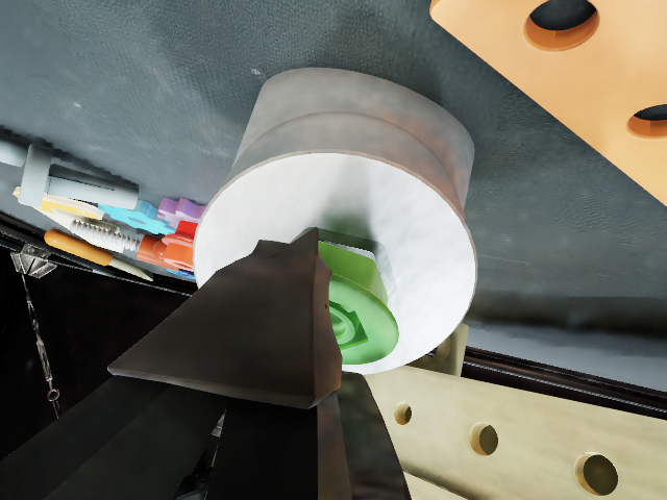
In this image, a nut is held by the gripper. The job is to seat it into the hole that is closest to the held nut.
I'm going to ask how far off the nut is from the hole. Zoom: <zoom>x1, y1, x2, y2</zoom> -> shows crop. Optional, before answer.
<zoom>200, 170, 420, 390</zoom>
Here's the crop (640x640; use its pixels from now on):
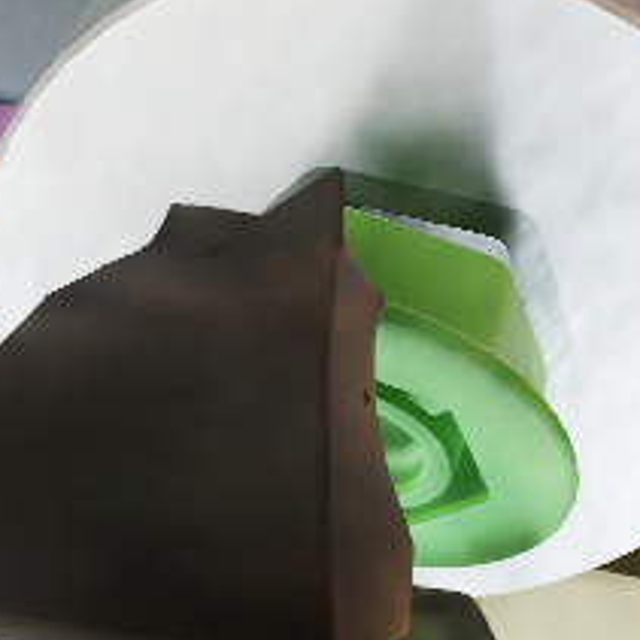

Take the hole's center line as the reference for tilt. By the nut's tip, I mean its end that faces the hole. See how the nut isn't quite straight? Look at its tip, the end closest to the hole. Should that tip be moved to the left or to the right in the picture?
Left

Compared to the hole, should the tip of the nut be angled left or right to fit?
Left.

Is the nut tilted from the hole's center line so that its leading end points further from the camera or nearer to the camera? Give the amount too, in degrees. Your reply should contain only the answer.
Nearer, 14.9°

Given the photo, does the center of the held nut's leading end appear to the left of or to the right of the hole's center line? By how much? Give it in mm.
0.0 mm

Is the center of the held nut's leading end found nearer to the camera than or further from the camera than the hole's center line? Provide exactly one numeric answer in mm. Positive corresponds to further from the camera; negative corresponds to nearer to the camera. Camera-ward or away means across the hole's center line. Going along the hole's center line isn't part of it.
-6.4

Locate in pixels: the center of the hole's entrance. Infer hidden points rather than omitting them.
(383,334)

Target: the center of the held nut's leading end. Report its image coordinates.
(386,319)

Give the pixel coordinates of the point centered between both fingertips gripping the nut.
(353,411)

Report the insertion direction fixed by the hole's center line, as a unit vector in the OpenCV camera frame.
[0.08, -0.57, 0.82]

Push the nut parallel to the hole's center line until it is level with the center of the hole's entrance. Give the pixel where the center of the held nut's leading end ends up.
(391,275)

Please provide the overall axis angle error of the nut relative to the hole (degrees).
17.4°
